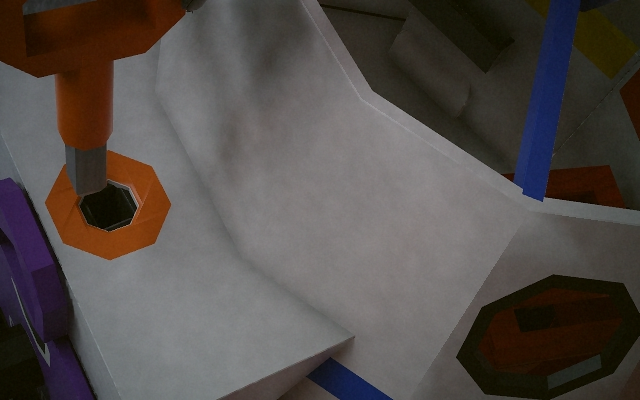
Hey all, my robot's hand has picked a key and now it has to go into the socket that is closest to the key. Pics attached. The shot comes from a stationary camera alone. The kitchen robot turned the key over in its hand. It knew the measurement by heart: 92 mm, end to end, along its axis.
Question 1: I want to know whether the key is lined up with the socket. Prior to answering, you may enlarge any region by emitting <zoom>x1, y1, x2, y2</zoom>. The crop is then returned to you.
<zoom>0, 90, 210, 300</zoom>
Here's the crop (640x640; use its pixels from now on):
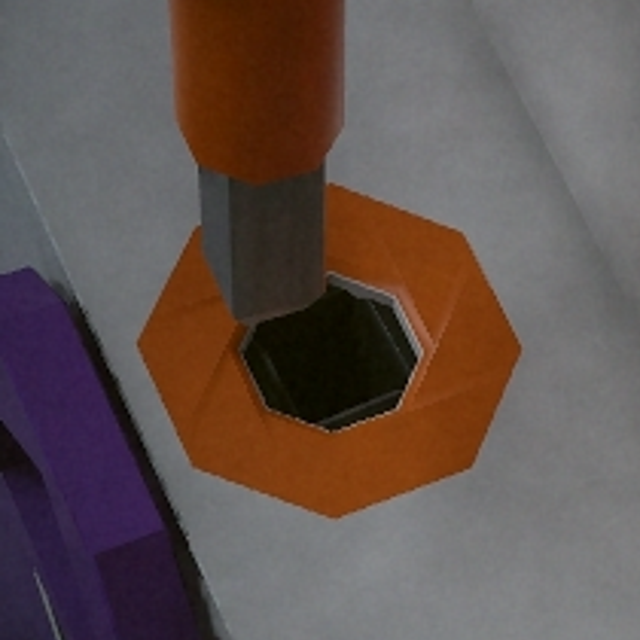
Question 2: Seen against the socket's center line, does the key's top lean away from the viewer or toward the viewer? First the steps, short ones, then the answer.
If it were straight, the key would be seen about 28° from end-on
It's seen about 37° from end-on
Its top leans 37 - 28 = 9° away from the viewer, so its leading end points toward the viewer
So: Away
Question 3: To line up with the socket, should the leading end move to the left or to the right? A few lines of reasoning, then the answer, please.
Leading end at (264, 293), socket at (332, 346)
Gap along the axis ≈ 18.2 mm
Pushed straight in, it lands at (257, 388)
Its miss has a component of 70.5 px to the left
Scale that way ≈ 11.28 px/mm
Offset = 70.5 / 11.28 = 6.2 mm
So: Right
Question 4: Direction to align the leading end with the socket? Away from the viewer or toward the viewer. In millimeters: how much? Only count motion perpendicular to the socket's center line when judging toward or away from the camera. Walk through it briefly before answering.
Leading end at (264, 293), socket at (332, 346)
Gap along the axis ≈ 18.2 mm
Pushed straight in, it lands at (257, 388)
Its miss has a component of 47.9 px toward the viewer
Scale that way ≈ 9.82 px/mm
Offset = 47.9 / 9.82 = 4.9 mm
So: Away, 4.9 mm
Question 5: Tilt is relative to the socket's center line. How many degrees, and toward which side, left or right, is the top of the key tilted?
3 degrees, left
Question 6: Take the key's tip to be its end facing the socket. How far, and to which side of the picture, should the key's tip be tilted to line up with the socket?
3° to the left
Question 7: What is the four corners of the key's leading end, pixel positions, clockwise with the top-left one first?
(211, 274), (288, 253), (316, 312), (239, 334)
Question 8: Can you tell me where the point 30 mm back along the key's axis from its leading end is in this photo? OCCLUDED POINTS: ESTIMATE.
(258, 57)
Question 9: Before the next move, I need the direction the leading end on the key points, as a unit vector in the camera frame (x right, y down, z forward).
[-0.18, 0.60, 0.78]
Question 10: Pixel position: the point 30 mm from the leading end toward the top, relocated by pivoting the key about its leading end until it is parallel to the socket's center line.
(276, 108)
